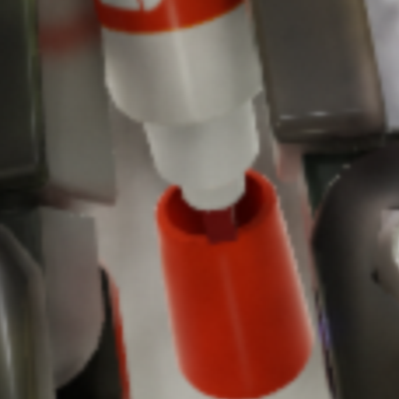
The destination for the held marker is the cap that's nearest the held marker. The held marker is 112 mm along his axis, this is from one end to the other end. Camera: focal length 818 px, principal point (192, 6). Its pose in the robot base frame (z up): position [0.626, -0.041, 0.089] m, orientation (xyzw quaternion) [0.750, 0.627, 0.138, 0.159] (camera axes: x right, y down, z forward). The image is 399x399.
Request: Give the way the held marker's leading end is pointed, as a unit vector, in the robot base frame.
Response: [1.00, 0.00, -0.06]
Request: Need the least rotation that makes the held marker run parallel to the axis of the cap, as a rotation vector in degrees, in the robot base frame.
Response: [0, -3, 0]
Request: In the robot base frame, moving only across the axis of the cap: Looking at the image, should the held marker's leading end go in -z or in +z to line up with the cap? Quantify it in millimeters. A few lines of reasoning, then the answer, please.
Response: Move right ≈ -0.1 mm, along [0.00, 1.00, -0.09]
Move away from the camera ≈ 6.4 mm, along [0.00, -0.09, -1.00]
z: -0.1 × -0.09 + 6.4 × -1.0 = -6.4 mm
So: -z, 6.4 mm
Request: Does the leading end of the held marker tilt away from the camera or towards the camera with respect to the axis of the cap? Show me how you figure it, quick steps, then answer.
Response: If it were straight, the held marker would be seen about 50° from end-on
It's seen about 47° from end-on
Its tail end leans 50 - 47 = 3° towards the camera, so its leading end points away from the camera
So: away
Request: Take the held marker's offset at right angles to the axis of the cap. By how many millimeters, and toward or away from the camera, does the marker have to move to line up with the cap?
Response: 6.4 mm away from the camera.
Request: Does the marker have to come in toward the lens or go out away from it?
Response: out
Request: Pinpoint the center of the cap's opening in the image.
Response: (214, 201)
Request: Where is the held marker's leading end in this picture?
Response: (222, 233)
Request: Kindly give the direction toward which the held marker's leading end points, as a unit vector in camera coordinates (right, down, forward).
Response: [0.17, 0.87, 0.46]
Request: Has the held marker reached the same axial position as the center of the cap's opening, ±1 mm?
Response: yes
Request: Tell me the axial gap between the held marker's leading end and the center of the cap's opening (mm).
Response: 0.4 mm
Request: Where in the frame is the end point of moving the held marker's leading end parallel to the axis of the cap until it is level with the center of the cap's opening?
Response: (223, 235)
